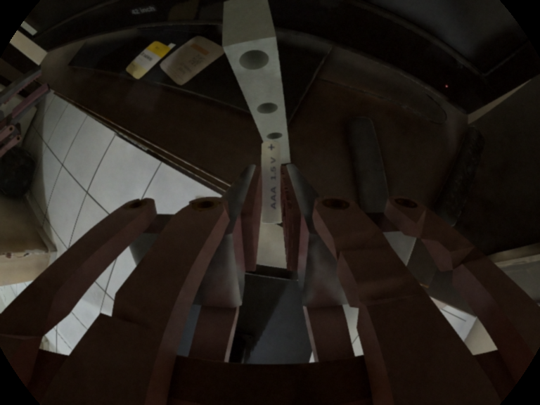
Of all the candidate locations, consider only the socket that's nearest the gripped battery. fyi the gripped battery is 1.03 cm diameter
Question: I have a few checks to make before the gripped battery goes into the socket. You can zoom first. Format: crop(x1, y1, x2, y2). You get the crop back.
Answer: crop(200, 80, 350, 230)
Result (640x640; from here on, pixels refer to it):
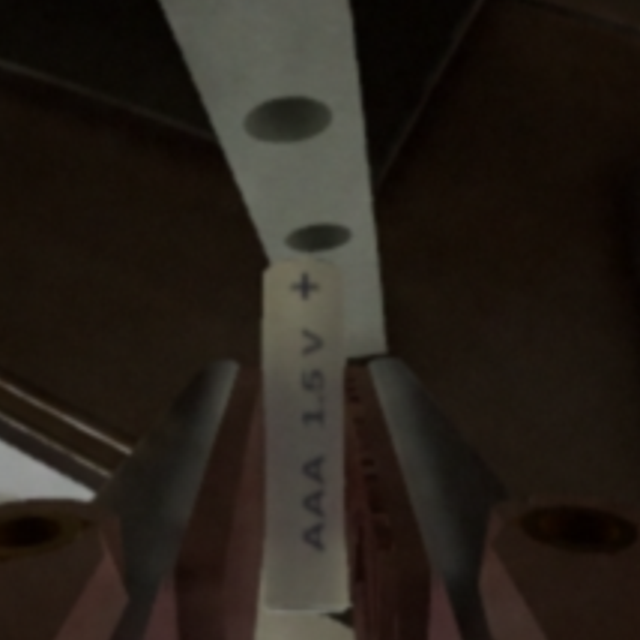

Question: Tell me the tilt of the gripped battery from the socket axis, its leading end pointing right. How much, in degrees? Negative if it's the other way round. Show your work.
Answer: Leading end at (303, 264)
30 mm back along its center line: (304, 493)
If it were straight, that would be at (330, 493)
The difference has a component of 25.4 px left
At about 8.21 px/mm, that's 25.4 / 8.21 = 3.1 mm
Its back end leans asin(3.1 / 30) = 6° that way, so its leading end points right
Final answer: 6

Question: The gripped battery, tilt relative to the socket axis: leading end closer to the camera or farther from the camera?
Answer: Farther
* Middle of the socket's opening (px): (287, 120)
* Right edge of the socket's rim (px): (332, 115)
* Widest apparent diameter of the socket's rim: 90 px
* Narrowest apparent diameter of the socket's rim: 46 px
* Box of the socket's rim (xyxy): [243, 96, 332, 143]
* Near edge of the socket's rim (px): (284, 97)
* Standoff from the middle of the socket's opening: 20.5 mm
